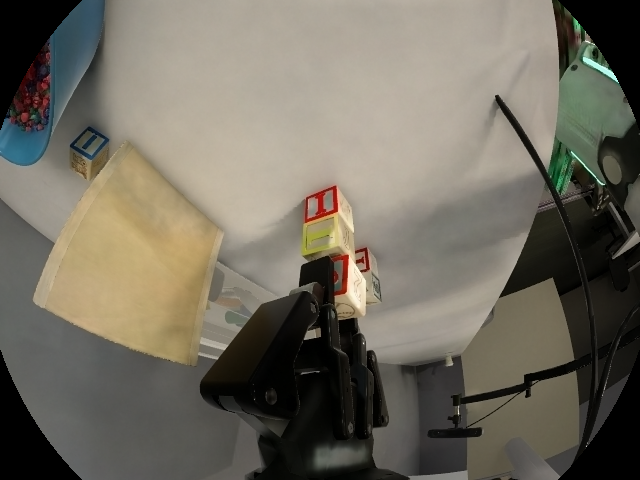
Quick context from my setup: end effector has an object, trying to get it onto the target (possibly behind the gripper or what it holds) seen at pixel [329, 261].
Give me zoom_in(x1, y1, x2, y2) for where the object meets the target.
zoom_in(240, 200, 370, 330)
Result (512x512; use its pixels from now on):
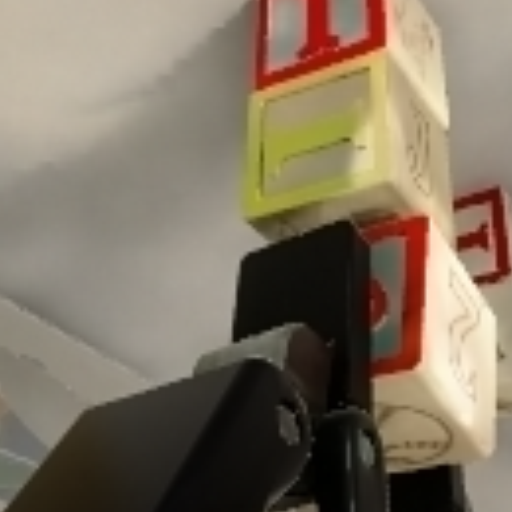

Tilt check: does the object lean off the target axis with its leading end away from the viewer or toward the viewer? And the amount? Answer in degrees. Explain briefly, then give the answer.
If it were straight, the object would be seen about 63° from end-on
It's seen about 52° from end-on
Its tail end leans 63 - 52 = 11° toward the viewer, so its leading end points away from the viewer
=> 11° away

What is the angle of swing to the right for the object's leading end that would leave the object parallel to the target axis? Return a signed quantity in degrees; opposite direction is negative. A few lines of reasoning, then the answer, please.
Leading end at (388, 284)
20 mm back along its center line: (379, 379)
If it were straight, that would be at (392, 389)
The difference has a component of 12.8 px to the left
At about 5.97 px/mm, that's 12.8 / 5.97 = 2.1 mm
Its tail end leans asin(2.1 / 20) = 6° that way, so its leading end points to the right
=> -6

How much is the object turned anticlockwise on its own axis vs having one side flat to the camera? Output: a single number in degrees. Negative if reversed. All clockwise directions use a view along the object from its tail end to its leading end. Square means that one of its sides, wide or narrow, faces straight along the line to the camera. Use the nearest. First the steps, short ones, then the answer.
Across its leading end, its midline runs from (316, 301) to (465, 265)
Square to the camera, that would run from (305, 277) to (470, 291)
So it's rolled about 29° anticlockwise
=> 29

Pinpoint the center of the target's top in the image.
(353, 240)

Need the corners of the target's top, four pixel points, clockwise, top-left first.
(239, 221), (393, 178), (458, 257), (321, 290)

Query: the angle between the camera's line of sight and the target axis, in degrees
60

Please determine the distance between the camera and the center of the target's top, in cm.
16.9 cm

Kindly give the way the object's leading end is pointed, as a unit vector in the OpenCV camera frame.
[0.12, -0.70, 0.71]

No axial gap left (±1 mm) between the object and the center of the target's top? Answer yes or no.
no

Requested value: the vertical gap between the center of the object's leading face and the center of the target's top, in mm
9.4

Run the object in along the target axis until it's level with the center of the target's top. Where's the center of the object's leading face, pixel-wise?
(386, 238)

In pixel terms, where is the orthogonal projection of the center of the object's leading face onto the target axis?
(354, 286)
